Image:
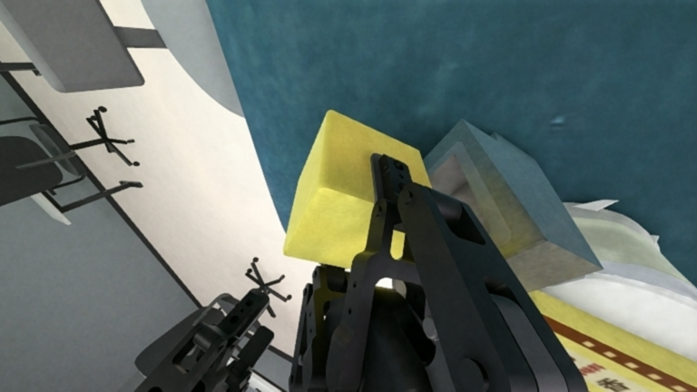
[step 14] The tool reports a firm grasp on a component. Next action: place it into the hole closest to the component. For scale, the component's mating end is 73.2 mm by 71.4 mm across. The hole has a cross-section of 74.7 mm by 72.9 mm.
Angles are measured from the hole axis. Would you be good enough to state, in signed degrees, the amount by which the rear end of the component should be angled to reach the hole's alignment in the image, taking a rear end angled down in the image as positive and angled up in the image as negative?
-3°
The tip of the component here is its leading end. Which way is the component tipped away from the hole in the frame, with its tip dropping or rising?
rising
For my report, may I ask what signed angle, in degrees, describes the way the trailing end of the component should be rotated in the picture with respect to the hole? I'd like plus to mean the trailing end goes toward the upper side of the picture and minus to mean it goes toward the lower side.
+3°
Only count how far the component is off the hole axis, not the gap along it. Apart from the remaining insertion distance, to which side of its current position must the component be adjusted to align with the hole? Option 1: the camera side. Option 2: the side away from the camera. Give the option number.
1
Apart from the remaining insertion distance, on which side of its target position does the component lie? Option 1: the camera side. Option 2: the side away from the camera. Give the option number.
2
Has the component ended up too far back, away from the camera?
Yes
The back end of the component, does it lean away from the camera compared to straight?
No
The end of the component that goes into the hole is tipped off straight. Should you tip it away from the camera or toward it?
toward
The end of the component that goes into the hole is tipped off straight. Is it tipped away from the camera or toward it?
away
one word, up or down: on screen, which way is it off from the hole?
down
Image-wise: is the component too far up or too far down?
Too far down
